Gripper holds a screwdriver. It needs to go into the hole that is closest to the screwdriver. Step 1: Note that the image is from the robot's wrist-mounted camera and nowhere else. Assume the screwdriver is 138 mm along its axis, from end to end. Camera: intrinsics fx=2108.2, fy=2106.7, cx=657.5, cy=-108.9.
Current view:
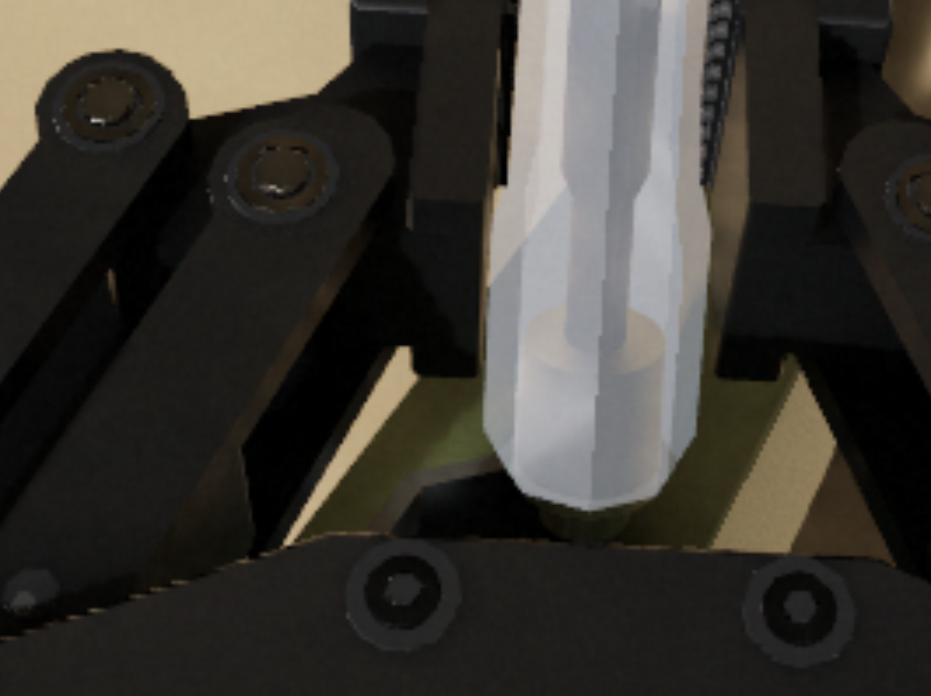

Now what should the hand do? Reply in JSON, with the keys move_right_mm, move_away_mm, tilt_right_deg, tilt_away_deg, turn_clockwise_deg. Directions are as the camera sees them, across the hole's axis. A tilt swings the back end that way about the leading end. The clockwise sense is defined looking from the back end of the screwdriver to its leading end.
{"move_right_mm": -5.5, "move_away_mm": -2.5, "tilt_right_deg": 3, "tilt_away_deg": -8, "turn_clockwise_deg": 0}
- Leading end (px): (584, 520)
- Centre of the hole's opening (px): (497, 548)
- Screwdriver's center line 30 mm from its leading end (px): (608, 113)
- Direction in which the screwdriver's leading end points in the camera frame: [-0.06, 0.94, 0.32]
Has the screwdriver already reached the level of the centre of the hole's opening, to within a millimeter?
Yes
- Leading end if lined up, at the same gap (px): (498, 538)
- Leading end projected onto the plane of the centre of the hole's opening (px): (582, 531)
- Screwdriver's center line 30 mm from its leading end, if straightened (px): (635, 148)
